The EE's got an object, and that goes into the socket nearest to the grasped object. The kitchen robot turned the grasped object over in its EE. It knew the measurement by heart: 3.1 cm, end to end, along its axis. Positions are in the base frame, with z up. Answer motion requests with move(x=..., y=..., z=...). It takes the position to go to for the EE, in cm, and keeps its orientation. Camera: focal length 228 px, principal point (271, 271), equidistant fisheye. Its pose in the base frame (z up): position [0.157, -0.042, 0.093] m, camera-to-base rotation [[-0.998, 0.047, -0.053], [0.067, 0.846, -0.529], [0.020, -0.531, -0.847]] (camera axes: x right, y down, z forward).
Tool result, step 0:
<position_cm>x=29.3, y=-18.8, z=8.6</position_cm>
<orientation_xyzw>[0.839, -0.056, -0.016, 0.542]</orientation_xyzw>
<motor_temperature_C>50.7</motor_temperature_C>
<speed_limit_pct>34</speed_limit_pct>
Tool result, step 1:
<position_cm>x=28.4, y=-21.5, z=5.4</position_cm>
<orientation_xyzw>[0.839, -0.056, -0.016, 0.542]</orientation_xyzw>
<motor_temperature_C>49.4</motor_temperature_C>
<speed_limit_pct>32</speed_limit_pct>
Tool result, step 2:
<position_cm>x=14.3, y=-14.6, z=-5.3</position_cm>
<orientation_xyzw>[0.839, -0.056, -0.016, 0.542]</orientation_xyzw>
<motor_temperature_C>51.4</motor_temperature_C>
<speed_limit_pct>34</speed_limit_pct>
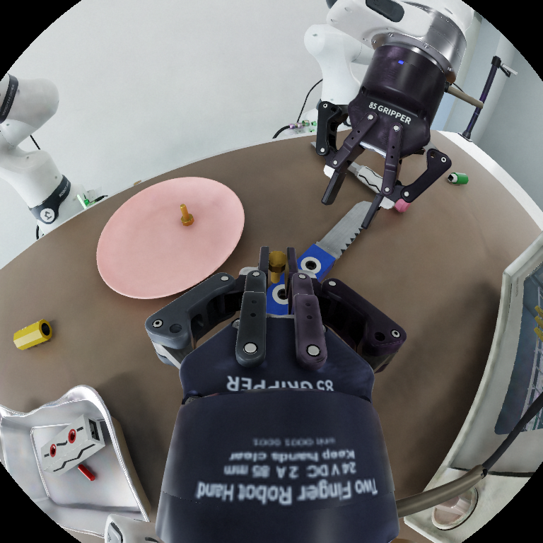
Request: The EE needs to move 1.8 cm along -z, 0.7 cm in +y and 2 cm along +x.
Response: move(x=16.3, y=-13.9, z=-7.1)

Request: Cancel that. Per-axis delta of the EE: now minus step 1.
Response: x=-14.1, y=6.9, z=-10.7

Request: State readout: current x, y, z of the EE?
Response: x=14.3, y=-14.6, z=-5.3

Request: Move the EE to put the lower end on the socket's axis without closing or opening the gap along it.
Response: move(x=13.5, y=-14.2, z=-5.3)

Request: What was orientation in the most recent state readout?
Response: [0.839, -0.056, -0.016, 0.542]
